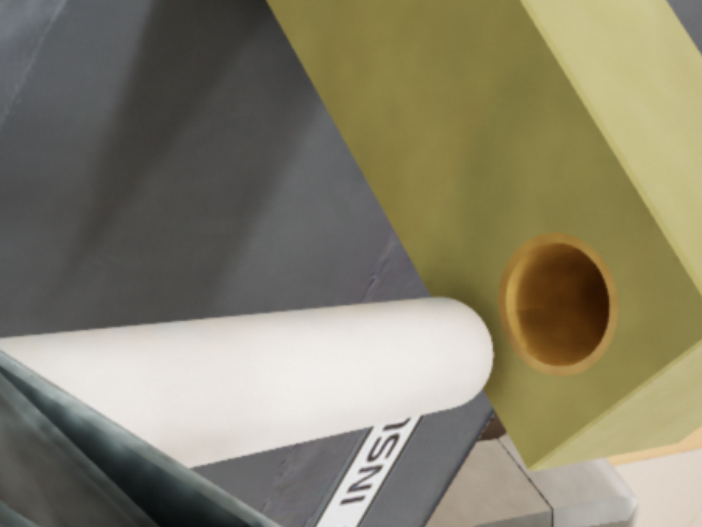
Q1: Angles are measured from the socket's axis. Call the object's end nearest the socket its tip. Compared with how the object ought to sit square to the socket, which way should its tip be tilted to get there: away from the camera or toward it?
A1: Toward it
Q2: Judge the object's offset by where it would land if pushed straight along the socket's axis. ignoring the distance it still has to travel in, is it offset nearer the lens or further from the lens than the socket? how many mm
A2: further from the lens, 9.4 mm
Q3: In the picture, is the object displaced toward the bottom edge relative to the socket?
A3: Yes
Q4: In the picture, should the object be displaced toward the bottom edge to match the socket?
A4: No
